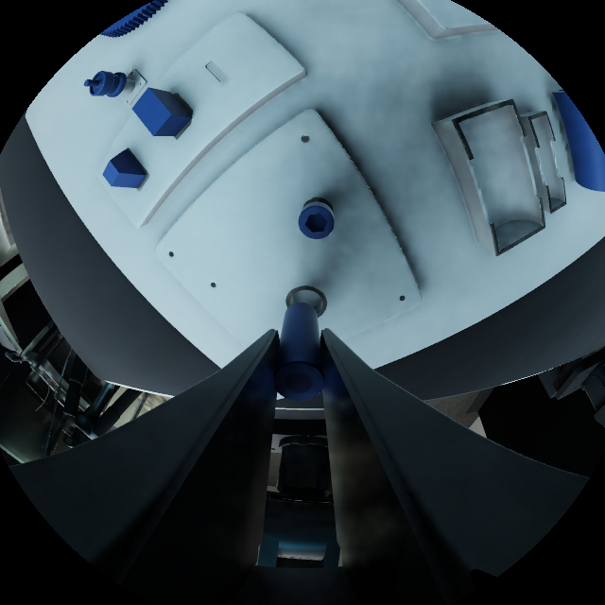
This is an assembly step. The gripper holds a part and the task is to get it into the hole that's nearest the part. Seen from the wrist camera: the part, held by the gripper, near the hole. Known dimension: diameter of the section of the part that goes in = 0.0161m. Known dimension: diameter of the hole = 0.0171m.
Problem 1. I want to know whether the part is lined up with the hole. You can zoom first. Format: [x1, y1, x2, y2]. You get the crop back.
[240, 270, 410, 440]
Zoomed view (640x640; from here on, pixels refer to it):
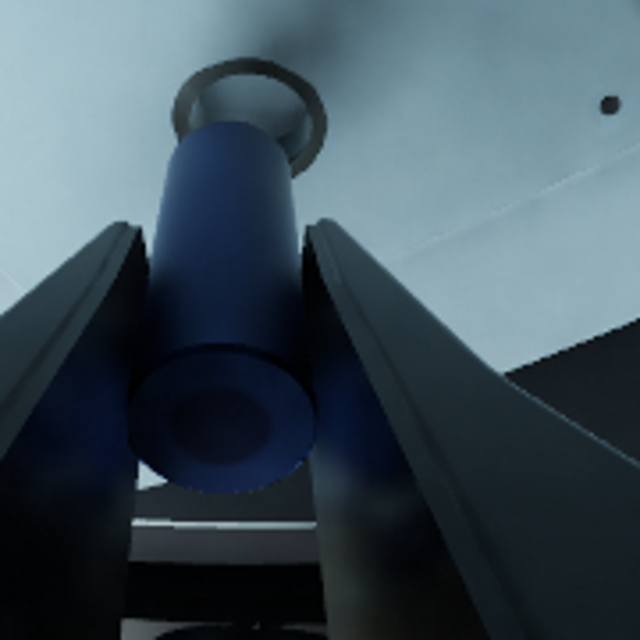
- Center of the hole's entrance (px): (250, 125)
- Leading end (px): (228, 177)
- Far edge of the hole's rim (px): (243, 172)
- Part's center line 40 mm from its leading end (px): (224, 359)
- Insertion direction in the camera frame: [0.09, -0.58, 0.81]
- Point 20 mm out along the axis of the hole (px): (237, 221)
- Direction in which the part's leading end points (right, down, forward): [0.00, -0.34, 0.94]
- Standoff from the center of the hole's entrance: 11.9 mm
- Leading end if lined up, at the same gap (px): (243, 179)
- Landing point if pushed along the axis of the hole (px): (236, 124)
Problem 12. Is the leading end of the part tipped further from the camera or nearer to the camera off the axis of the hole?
Further
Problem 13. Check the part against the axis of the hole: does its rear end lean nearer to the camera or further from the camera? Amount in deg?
Nearer, 16.0°
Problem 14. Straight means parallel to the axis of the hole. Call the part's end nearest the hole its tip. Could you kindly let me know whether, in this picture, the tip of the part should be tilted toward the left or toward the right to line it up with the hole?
The tip should be tilted toward the right.
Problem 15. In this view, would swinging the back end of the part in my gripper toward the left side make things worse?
No
